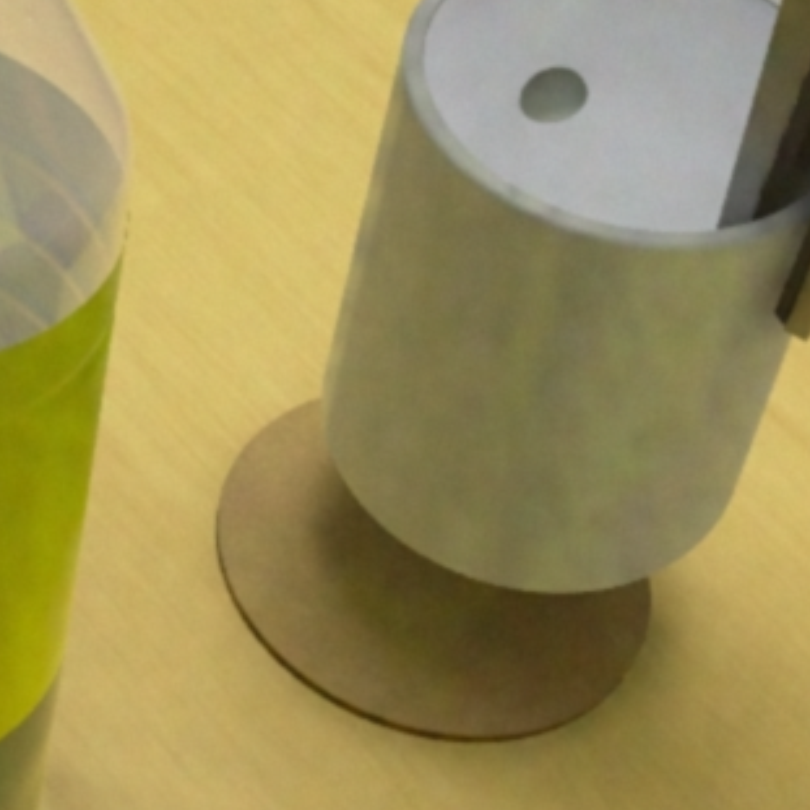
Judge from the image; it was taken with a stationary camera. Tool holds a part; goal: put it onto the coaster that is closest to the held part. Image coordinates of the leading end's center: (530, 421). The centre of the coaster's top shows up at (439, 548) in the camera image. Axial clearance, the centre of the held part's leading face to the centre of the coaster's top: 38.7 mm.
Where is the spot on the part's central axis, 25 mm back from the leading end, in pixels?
(555, 340)
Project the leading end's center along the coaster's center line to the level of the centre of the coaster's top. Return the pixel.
(479, 538)
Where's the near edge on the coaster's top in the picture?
(367, 713)
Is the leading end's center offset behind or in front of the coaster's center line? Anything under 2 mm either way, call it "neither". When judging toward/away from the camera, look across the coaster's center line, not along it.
behind
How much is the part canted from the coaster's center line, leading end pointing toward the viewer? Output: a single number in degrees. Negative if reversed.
-6.9
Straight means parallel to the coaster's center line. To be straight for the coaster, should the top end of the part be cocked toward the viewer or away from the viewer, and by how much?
Away from the viewer, 6.9°
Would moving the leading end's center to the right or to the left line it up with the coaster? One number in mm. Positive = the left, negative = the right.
+7.5
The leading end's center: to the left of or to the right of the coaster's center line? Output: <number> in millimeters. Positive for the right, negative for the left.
+7.5
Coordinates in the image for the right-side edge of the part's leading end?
(731, 492)
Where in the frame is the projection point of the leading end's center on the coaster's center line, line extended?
(487, 430)
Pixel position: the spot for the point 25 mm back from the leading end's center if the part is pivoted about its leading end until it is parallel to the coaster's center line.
(569, 334)
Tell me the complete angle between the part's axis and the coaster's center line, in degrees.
8.3
